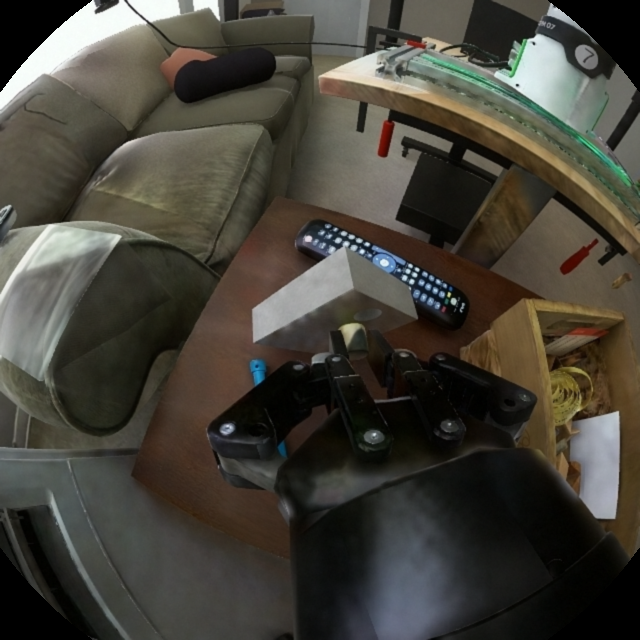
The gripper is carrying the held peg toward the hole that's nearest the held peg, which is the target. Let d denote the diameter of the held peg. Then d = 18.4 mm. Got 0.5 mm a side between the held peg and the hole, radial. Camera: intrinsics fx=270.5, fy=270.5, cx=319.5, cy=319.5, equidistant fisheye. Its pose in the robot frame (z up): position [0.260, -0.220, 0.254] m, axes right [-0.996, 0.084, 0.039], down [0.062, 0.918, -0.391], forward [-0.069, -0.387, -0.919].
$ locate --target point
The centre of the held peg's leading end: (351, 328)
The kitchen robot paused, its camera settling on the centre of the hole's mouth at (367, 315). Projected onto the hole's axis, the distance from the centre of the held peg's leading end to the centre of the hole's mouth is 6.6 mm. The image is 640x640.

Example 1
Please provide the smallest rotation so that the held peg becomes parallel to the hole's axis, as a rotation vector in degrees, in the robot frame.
[-6, 0, 2]
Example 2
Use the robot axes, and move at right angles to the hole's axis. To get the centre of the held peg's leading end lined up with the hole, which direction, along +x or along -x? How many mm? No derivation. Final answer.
-x, 11.8 mm
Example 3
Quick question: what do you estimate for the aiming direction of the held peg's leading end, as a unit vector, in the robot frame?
[-0.01, -0.99, -0.11]
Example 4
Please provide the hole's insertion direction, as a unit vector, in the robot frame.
[0.04, -1.00, 0.00]
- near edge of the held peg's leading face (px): (349, 322)
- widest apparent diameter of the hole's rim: 29 px
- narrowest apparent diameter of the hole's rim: 11 px
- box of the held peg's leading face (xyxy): [337, 322, 364, 334]
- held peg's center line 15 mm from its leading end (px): (354, 349)
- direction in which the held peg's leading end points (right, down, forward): [-0.08, -0.87, 0.48]
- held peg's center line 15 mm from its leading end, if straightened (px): (354, 350)
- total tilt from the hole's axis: 6.5°
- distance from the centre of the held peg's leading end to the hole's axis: 12.9 mm
